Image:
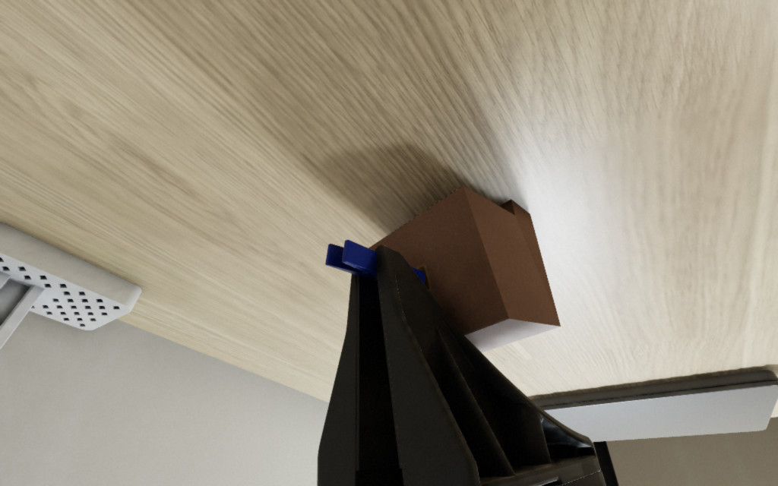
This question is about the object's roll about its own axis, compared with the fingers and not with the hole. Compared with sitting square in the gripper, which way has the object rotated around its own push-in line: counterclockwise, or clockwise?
It has rotated clockwise, by 15 degrees.

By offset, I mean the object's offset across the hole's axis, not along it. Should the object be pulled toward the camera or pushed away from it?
pushed

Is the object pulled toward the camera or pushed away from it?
pulled

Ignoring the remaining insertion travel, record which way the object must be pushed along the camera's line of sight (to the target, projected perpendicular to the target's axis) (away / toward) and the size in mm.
Away, 6.5 mm

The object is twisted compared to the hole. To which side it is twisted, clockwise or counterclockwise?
Clockwise

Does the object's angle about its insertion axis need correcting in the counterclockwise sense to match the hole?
Yes.

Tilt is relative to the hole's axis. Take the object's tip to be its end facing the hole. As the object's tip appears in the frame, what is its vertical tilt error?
Tip tilted down

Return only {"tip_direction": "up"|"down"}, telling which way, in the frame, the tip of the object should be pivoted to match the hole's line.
{"tip_direction": "up"}

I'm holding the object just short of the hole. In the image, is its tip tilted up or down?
Down
